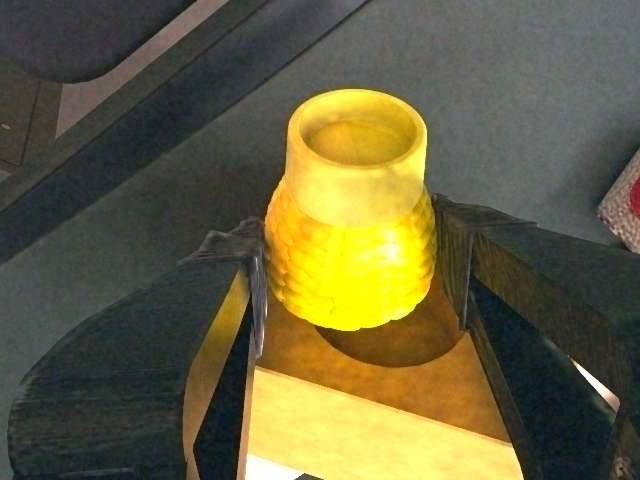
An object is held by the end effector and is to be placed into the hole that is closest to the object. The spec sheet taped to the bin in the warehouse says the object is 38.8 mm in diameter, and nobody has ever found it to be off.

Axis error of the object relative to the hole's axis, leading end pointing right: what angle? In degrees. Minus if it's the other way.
0
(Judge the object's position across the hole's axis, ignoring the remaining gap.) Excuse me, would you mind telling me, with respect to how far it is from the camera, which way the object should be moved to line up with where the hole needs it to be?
Farther from the camera
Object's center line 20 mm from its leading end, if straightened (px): [352, 201]
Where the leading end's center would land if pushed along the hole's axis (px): [344, 299]
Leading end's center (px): [347, 265]
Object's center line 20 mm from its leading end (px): [352, 201]
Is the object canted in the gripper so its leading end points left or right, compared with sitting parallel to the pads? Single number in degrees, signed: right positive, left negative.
-3
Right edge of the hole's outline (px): [471, 307]
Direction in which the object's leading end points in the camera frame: [-0.02, 0.69, 0.73]
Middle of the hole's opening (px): [387, 297]
